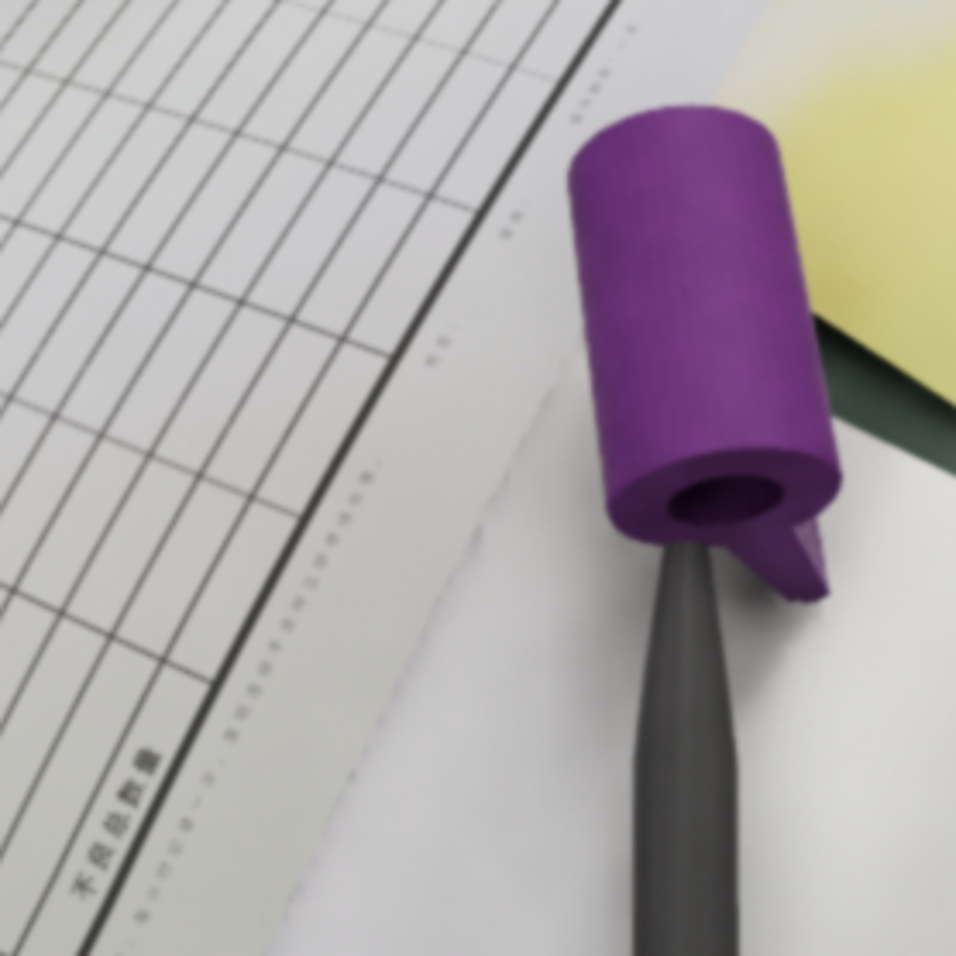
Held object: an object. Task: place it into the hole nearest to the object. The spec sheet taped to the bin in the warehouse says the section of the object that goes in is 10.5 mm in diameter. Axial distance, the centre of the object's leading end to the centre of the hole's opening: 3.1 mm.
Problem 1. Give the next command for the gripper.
Swing the object's tail end 8.5° to the right and 11.8° toward the viewer, pivoting on its leading end. Shift the object 4.6 mm to the right and 1.7 mm toward the viewer. Then push it straight in.
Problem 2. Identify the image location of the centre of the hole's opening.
(725, 501)
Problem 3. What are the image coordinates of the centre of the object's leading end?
(685, 542)
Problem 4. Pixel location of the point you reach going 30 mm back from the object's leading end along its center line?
(685, 842)
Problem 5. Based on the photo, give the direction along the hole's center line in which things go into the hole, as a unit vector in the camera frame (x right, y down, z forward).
[-0.15, -0.95, 0.28]
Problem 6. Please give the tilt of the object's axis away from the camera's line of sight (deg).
79.5°
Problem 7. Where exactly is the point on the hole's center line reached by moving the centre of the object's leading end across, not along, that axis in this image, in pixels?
(730, 529)
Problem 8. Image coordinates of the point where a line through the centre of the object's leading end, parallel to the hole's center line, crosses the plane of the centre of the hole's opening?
(681, 514)
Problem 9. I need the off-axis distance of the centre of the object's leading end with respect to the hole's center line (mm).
4.9 mm
